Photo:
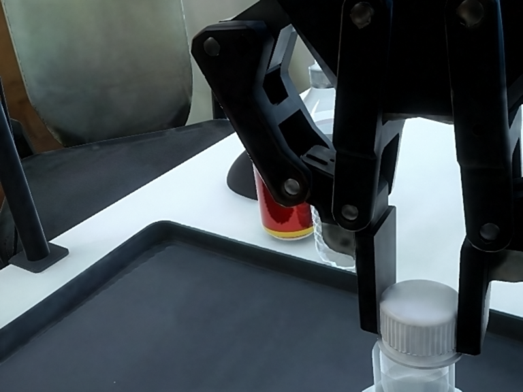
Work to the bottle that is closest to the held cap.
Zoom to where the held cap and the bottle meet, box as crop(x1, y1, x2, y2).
crop(340, 232, 500, 392)
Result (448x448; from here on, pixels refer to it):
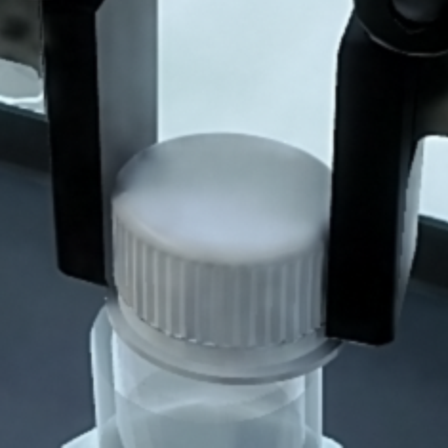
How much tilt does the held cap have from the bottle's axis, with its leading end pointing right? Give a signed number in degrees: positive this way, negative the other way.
-1
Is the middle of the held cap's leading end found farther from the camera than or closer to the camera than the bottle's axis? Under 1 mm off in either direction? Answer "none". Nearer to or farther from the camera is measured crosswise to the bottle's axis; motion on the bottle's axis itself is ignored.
closer
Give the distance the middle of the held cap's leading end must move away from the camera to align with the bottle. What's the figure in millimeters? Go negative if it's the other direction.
3.4
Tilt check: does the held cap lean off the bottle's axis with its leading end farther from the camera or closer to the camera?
closer
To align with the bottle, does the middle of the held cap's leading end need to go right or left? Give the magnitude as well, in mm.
2.3 mm left
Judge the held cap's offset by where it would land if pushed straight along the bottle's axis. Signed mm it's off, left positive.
-2.3 mm
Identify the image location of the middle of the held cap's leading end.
(228, 309)
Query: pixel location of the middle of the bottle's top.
(207, 337)
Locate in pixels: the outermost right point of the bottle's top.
(306, 341)
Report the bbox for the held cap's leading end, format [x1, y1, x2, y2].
[106, 240, 354, 388]
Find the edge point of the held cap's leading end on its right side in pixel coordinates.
(354, 316)
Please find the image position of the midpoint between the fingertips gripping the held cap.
(236, 270)
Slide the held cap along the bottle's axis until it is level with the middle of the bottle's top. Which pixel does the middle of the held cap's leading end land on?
(228, 358)
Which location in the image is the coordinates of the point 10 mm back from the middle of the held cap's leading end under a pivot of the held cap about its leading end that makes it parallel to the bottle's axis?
(227, 239)
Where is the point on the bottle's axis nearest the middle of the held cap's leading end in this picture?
(206, 289)
